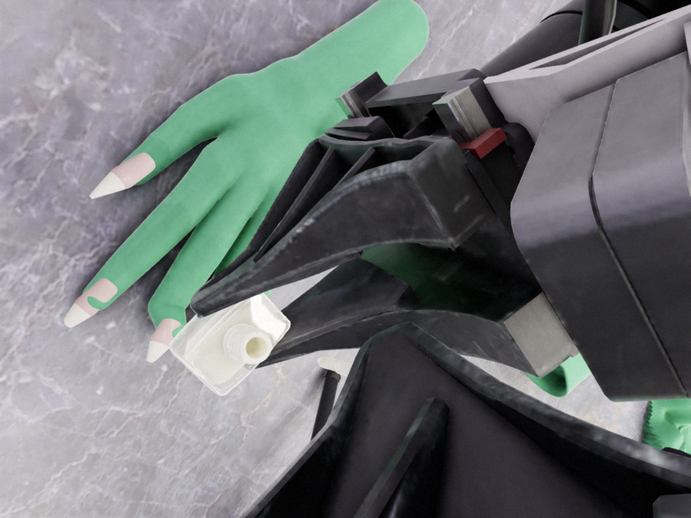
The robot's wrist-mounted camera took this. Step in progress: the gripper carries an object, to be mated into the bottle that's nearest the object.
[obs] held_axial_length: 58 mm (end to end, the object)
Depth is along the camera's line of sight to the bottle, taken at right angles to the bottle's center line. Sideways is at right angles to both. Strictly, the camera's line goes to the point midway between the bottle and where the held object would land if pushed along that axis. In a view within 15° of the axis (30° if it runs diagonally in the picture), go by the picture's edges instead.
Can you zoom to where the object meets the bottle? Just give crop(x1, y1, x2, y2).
crop(190, 240, 370, 420)
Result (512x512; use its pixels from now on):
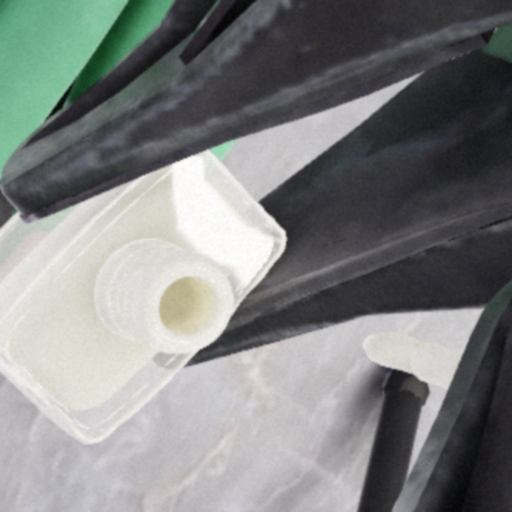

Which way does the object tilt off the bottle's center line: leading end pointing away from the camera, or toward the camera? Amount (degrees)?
1 degree toward

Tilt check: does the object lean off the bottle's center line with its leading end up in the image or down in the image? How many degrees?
1 degree up

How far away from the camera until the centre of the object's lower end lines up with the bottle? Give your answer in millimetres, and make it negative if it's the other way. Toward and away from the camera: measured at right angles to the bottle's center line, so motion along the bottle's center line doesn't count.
-8.7

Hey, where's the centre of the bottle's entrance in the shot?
[189, 306]

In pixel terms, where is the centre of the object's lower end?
[373, 343]

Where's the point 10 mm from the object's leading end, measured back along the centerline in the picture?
[425, 360]

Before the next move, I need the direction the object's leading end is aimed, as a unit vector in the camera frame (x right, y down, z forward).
[-0.53, -0.02, 0.85]

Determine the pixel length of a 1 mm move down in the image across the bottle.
9.1

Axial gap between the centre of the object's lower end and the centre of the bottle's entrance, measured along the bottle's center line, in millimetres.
26.8 mm

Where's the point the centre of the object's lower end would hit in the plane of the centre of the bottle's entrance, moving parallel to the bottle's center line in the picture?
[261, 309]

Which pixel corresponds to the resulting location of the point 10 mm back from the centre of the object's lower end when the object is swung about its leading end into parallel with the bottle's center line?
[423, 358]

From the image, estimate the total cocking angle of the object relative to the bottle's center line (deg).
2
